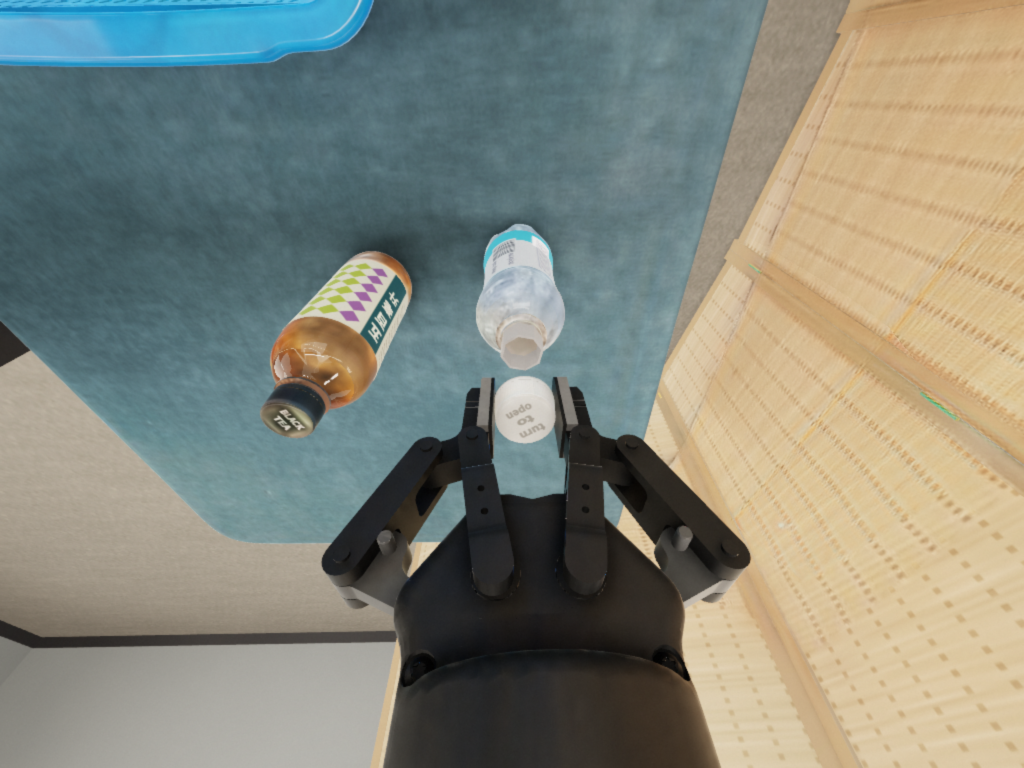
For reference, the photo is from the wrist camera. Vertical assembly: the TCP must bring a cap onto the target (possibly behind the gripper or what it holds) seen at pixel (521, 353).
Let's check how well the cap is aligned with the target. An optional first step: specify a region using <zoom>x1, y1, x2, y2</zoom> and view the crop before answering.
<zoom>420, 300, 570, 450</zoom>
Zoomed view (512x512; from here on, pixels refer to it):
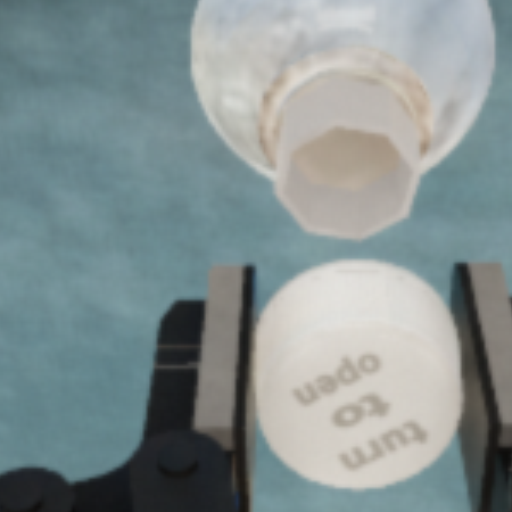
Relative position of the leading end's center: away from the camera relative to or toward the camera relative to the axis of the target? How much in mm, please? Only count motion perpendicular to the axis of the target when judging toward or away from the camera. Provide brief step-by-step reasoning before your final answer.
Leading end at [355, 348], target at [347, 183]
Gap along the axis ≈ 36.4 mm
Pushed straight on, it lands at [349, 209]
Its miss has a component of 26.5 px away from the camera
Scale that way ≈ 4.74 px/mm
Offset = 26.5 / 4.74 = 5.6 mm
Final answer: away, 5.6 mm
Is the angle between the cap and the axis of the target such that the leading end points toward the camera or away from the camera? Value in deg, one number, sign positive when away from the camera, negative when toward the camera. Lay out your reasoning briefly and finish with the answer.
If it were straight, the cap would be seen about 42° from end-on
It's seen about 32° from end-on
Its rear end leans 42 - 32 = 10° toward the camera, so its leading end points away from the camera
Final answer: 10
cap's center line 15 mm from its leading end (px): [359, 404]
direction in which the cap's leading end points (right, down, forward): [-0.02, -0.49, 0.87]
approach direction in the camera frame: [0.00, -0.63, 0.78]
